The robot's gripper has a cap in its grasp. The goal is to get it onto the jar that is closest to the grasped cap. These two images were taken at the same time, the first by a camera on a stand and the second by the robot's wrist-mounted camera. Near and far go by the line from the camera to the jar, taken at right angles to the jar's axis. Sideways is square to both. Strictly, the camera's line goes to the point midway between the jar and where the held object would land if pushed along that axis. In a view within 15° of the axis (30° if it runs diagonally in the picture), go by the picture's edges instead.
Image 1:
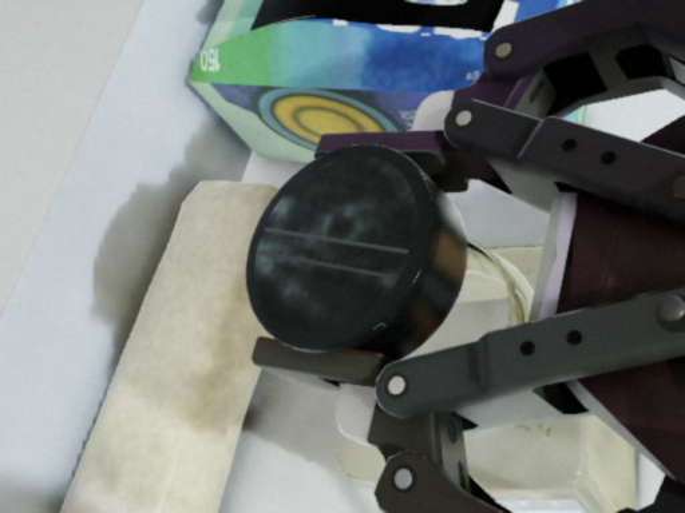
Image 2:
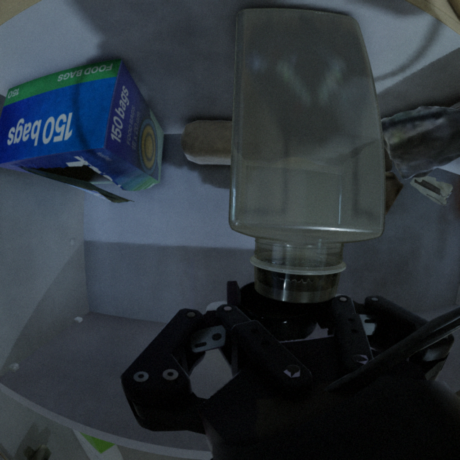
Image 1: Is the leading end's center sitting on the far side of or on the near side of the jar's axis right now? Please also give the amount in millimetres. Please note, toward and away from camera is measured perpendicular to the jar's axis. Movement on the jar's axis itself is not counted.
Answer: 14.4 mm to the far side
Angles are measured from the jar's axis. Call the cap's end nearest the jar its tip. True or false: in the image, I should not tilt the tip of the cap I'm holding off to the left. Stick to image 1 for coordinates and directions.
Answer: False
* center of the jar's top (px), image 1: [421, 313]
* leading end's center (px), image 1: [372, 270]
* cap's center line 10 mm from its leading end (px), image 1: [352, 255]
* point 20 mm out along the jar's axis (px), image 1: [394, 283]
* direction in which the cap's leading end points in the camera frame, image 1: [0.54, 0.39, 0.75]
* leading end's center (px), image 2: [278, 295]
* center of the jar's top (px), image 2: [295, 288]
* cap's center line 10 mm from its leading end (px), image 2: [277, 308]
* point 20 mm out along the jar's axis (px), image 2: [291, 319]
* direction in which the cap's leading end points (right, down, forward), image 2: [-0.01, -0.98, -0.20]
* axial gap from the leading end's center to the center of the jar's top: 8.6 mm
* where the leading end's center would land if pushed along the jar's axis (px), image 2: [279, 282]
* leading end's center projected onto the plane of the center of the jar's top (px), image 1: [384, 284]
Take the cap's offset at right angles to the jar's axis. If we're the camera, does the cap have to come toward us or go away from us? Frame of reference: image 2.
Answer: toward us
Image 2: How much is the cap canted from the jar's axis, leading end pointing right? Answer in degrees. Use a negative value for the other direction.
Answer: 0
